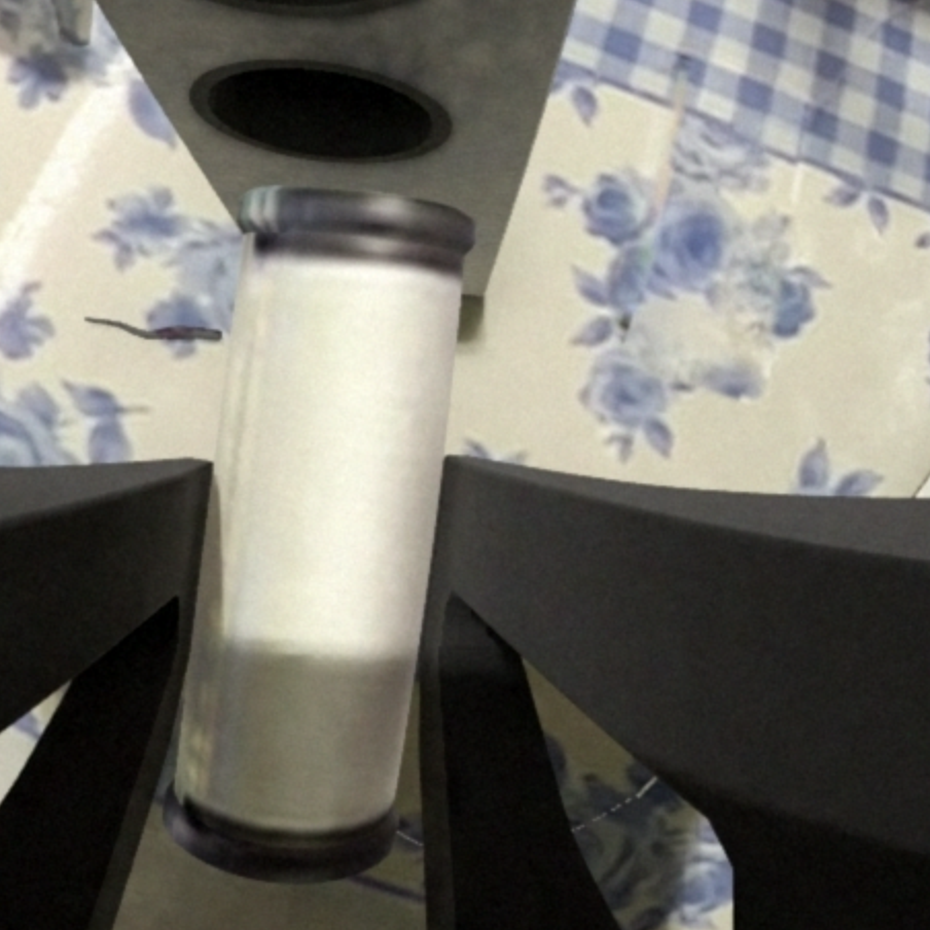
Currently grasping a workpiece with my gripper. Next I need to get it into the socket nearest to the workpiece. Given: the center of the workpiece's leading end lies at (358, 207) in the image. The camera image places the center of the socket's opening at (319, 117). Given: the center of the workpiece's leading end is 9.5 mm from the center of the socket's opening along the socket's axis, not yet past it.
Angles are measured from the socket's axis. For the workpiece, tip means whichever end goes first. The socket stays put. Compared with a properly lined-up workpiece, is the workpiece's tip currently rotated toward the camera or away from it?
The tip is rotated 9° toward the camera.
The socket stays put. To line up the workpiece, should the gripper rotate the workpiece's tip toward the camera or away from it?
Rotate the tip 9° away from the camera.
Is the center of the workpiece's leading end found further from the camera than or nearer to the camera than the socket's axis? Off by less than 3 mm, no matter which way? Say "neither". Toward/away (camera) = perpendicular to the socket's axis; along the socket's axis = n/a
Nearer
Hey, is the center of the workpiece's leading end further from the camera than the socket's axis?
No
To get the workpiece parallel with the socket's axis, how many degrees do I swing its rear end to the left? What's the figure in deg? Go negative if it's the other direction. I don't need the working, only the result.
1
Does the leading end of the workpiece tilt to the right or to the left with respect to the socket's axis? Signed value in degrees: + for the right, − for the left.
-1
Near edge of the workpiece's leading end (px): (364, 188)
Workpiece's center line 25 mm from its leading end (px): (325, 490)
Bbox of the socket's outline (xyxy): [207, 68, 433, 157]
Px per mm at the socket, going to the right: 10.5
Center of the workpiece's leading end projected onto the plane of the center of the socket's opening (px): (370, 107)
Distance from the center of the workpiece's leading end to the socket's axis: 6.1 mm
